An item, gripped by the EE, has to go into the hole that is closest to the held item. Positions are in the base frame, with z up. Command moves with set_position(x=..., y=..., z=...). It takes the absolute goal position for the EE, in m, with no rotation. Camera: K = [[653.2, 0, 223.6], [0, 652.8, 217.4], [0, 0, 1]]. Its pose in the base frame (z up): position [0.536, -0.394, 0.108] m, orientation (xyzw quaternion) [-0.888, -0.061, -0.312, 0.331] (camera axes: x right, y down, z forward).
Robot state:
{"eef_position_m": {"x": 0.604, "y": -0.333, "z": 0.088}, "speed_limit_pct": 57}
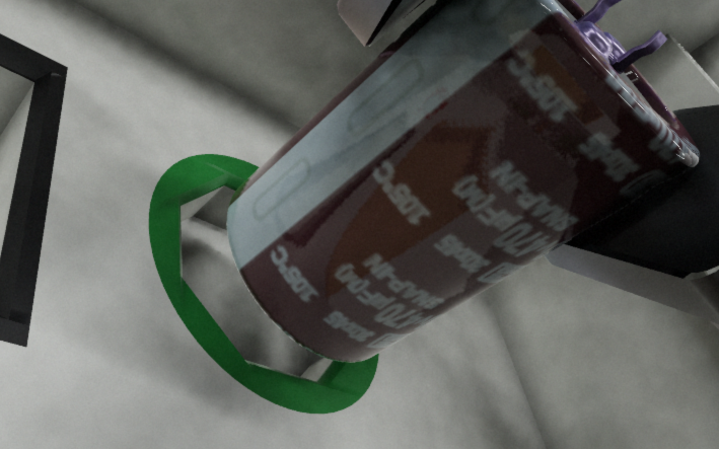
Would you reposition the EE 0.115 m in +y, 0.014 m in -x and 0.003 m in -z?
set_position(x=0.590, y=-0.218, z=0.085)
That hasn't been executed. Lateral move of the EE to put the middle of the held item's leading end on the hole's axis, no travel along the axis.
set_position(x=0.603, y=-0.331, z=0.088)
